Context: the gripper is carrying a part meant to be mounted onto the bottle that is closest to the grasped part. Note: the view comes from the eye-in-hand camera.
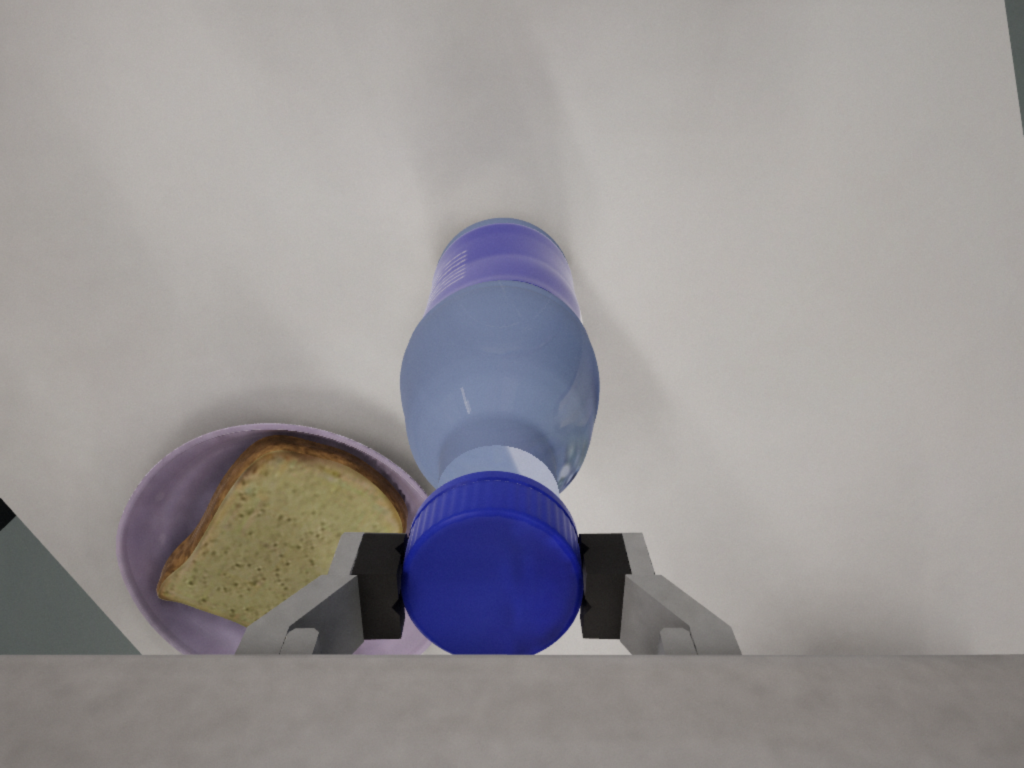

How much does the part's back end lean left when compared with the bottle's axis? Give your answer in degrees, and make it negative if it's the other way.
1
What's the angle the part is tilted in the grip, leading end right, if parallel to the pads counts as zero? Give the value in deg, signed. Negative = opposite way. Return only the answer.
1
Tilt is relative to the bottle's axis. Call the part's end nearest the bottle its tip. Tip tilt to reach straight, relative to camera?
6° toward the camera.
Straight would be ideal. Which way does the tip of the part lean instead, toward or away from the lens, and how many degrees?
Away from the lens, 6°
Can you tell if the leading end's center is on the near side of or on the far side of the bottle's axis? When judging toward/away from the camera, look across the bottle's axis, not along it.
Near side
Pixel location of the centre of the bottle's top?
(498, 498)
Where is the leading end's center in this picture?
(493, 546)
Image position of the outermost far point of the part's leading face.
(492, 618)
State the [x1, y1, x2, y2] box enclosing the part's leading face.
[409, 470, 578, 617]
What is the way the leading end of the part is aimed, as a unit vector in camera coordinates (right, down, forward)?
[0.00, -0.32, 0.95]
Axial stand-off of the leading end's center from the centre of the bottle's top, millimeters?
30.3 mm
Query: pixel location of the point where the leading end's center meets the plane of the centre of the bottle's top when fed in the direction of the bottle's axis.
(494, 478)
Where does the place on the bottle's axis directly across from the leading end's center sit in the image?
(498, 568)
